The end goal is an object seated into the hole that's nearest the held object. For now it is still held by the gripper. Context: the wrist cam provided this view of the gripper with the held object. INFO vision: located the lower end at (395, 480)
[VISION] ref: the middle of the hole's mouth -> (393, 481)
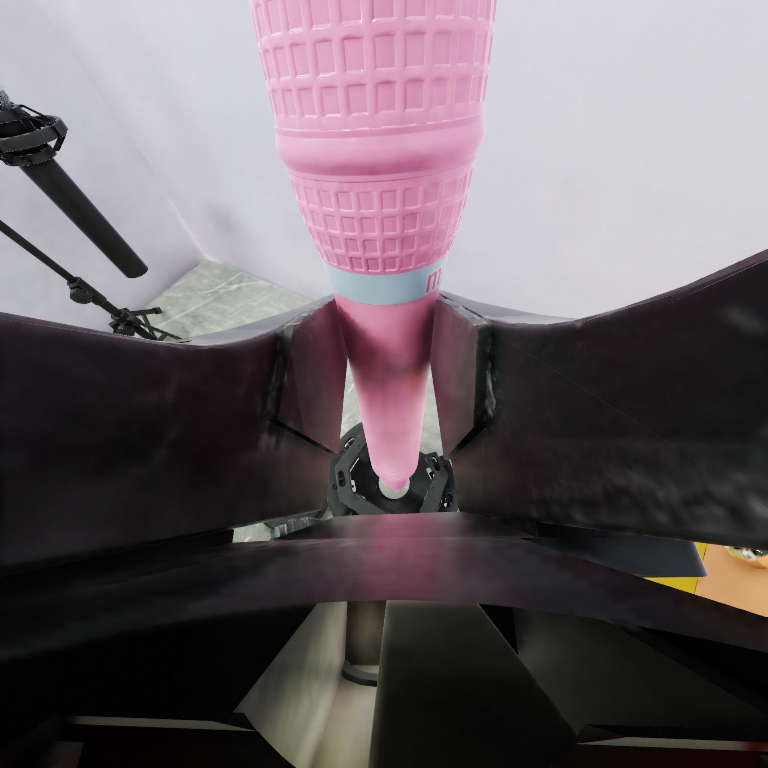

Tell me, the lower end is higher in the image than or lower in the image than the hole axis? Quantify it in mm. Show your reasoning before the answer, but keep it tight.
Lower end at (395, 480), hole at (393, 481)
Gap along the axis ≈ 28.7 mm
Pushed straight in, it lands at (395, 485)
Its miss has a component of 3.2 px toward the bottom of the picture
Scale that way ≈ 1.21 px/mm
Offset = 3.2 / 1.21 = 2.6 mm
Final answer: Lower, 2.6 mm

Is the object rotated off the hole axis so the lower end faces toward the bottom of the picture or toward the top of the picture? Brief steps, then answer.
Lower end at (395, 480)
50 mm back along its center line: (394, 449)
If it were straight, that would be at (394, 468)
The difference has a component of 19.2 px toward the top of the picture
At about 1.61 px/mm, that's 19.2 / 1.61 = 11.9 mm
Its tail end leans asin(11.9 / 50) = 14° that way, so its lower end points toward the bottom of the picture
Final answer: Down

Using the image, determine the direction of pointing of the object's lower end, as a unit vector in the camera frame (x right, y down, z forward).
[0.05, 0.66, 0.75]

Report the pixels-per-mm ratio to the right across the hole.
1.1
